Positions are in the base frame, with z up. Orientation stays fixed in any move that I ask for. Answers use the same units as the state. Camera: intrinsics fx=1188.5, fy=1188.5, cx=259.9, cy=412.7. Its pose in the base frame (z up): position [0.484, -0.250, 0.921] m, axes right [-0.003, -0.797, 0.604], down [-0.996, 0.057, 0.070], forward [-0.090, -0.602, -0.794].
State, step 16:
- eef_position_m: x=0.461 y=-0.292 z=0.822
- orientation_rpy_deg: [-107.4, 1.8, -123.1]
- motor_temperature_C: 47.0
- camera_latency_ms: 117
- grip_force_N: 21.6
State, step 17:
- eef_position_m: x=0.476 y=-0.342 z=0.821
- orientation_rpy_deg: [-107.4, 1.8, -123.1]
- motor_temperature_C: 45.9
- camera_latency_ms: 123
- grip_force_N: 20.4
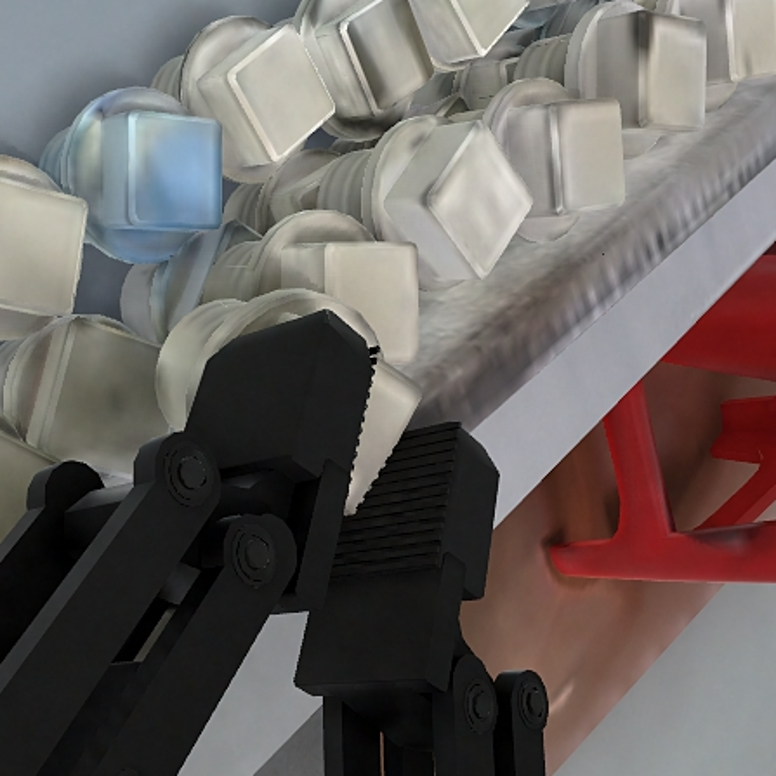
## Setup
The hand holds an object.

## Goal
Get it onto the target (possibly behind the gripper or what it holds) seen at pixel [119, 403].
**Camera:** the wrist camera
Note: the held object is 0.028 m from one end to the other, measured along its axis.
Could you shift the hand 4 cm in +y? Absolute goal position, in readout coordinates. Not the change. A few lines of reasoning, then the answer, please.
Now at x=0.476 y=-0.342 z=0.821
Move by x=0.000 y=0.040 z=0.000
x: 0.476 + 0.000 = 0.476
y: -0.342 + 0.040 = -0.302
z: 0.821 + 0.000 = 0.821
Final answer: x=0.476 y=-0.302 z=0.821

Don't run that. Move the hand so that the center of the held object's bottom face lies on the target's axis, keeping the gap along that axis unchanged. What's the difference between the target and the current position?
x=-0.006 y=0.002 z=0.000

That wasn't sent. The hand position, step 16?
x=0.461 y=-0.292 z=0.822
